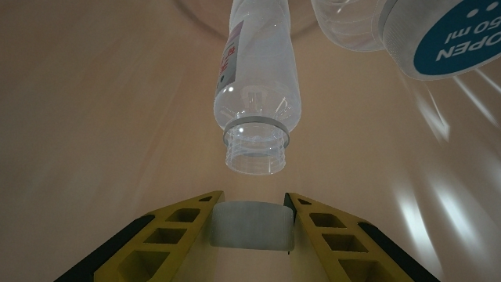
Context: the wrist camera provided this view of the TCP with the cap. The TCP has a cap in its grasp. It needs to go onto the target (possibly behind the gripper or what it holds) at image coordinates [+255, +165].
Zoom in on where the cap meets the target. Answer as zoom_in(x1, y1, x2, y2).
zoom_in(170, 90, 340, 260)
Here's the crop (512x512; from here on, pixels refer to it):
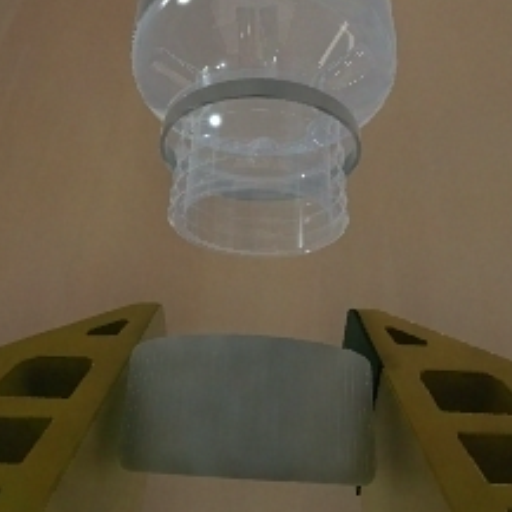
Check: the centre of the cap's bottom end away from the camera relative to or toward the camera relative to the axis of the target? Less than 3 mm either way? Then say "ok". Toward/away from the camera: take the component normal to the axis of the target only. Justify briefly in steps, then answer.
Leading end at (250, 361), target at (257, 227)
Gap along the axis ≈ 19.2 mm
Pushed straight on, it lands at (254, 240)
Its miss has a component of 12.8 px away from the camera
Scale that way ≈ 2.4 px/mm
Offset = 12.8 / 2.4 = 5.3 mm
So: Away
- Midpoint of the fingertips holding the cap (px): (251, 325)
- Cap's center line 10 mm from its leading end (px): (247, 438)
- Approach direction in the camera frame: [0.04, -0.85, 0.53]
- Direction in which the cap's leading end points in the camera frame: [0.05, -0.85, 0.53]
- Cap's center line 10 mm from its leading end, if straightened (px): (247, 438)
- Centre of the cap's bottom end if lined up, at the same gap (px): (253, 354)
